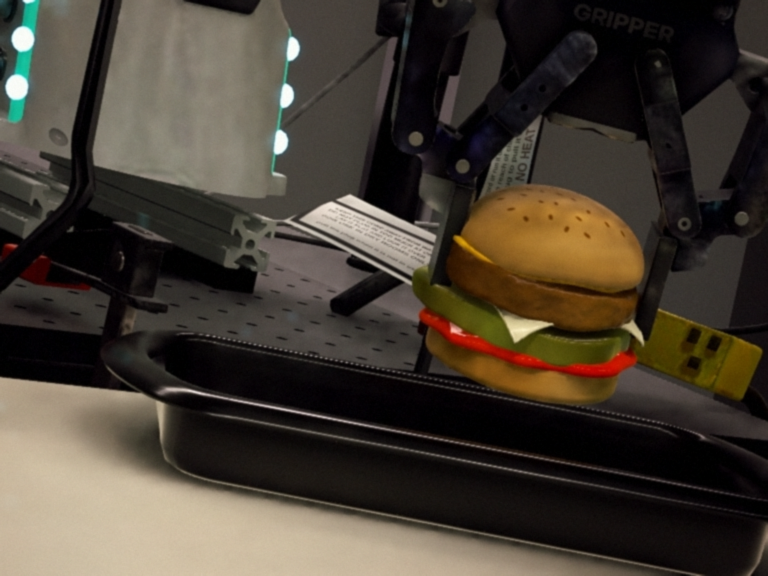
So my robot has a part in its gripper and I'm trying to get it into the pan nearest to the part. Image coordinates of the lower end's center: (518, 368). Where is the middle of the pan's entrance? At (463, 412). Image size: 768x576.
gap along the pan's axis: 2.06 cm
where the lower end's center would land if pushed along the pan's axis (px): (505, 425)

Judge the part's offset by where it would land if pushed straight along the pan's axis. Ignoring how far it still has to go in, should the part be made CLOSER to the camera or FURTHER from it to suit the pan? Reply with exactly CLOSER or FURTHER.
FURTHER
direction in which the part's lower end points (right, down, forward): [-0.24, 0.93, 0.28]
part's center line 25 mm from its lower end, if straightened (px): (533, 299)
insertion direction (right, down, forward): [-0.21, 0.97, 0.10]

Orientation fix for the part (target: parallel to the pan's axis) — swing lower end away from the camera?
no

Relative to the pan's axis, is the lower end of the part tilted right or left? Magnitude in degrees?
left, 3°
